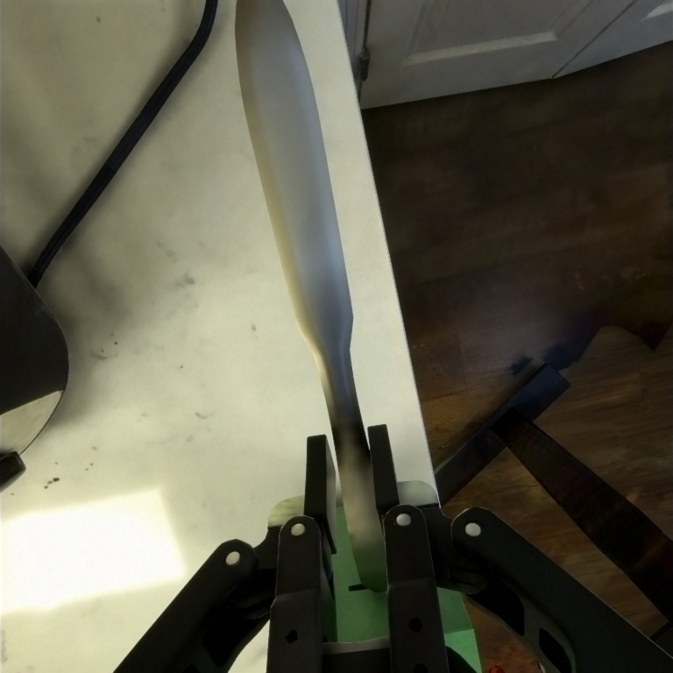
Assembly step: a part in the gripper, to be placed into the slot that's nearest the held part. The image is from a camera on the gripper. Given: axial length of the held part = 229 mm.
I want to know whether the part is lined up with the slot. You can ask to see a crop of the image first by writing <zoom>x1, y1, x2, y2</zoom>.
<zoom>270, 440, 480, 650</zoom>
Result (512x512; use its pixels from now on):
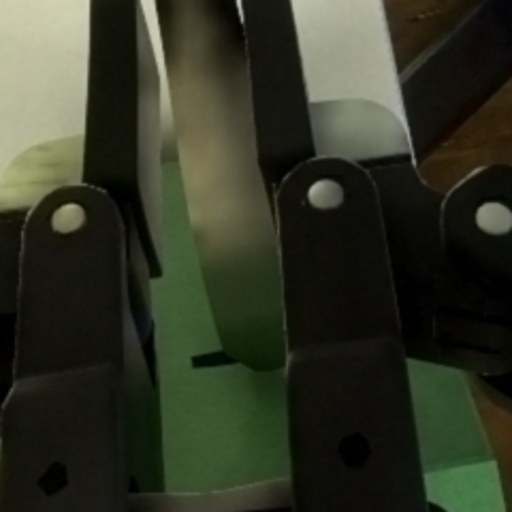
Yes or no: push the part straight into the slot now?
No. Swing the part's rear end 15° away from the camera, pivoting on its leading end. Shift the part 0.6 cm left and 0.6 cm away from the camera. Then push it straight in.
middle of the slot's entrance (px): (237, 355)
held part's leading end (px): (270, 364)
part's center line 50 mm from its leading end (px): (227, 159)
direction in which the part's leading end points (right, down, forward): [0.18, 0.90, 0.39]
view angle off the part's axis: 38°
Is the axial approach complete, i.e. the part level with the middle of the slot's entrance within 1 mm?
yes
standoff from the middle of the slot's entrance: 0.1 cm
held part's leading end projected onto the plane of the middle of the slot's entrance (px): (271, 369)
